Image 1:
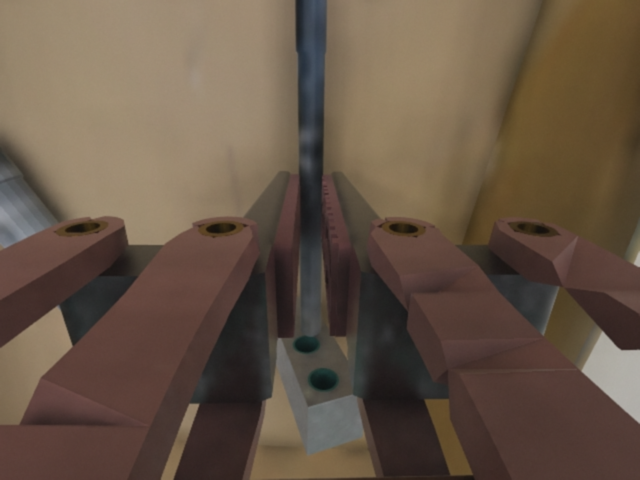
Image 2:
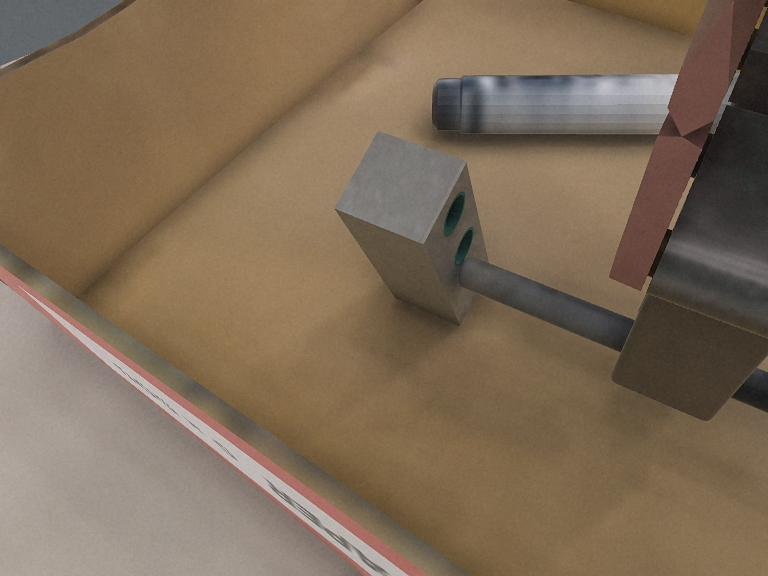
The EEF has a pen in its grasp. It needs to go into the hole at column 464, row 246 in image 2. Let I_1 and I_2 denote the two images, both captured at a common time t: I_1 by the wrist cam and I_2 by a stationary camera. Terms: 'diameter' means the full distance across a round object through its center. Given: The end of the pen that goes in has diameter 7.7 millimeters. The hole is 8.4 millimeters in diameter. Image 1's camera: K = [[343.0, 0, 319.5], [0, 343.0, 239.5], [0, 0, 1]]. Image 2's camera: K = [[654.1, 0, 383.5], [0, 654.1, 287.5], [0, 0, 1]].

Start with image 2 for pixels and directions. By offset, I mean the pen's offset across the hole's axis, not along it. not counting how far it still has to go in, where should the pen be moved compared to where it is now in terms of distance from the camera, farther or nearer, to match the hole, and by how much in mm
nearer, 5 mm
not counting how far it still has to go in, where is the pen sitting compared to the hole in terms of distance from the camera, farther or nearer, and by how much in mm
farther, 5 mm
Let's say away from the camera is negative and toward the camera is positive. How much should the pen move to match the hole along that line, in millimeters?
+5 mm
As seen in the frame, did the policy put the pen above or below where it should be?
Below
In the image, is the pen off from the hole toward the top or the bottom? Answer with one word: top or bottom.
bottom
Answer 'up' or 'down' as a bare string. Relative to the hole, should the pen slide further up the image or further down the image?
up
